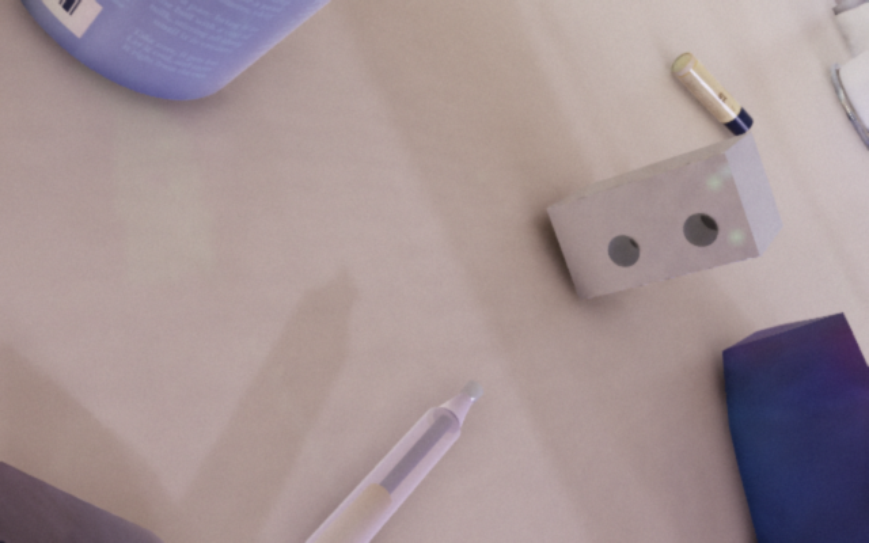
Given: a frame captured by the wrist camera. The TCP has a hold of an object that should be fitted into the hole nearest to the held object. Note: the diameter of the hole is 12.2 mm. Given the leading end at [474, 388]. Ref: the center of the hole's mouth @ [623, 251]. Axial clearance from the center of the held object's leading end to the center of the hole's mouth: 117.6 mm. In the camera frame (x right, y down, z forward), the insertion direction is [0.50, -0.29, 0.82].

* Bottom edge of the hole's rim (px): [622, 266]
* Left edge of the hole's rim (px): [607, 248]
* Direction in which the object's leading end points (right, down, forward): [0.53, -0.46, 0.71]

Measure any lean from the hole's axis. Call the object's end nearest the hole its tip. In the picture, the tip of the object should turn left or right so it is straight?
left

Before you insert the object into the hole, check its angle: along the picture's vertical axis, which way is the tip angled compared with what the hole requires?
Up

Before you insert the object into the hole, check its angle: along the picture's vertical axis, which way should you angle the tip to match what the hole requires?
Down

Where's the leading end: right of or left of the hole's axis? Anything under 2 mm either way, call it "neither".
neither

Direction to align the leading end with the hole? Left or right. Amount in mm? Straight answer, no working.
Right, 1 mm

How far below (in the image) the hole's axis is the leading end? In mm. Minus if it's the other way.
5

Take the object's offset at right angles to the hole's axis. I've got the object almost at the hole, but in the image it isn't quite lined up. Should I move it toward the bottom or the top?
top
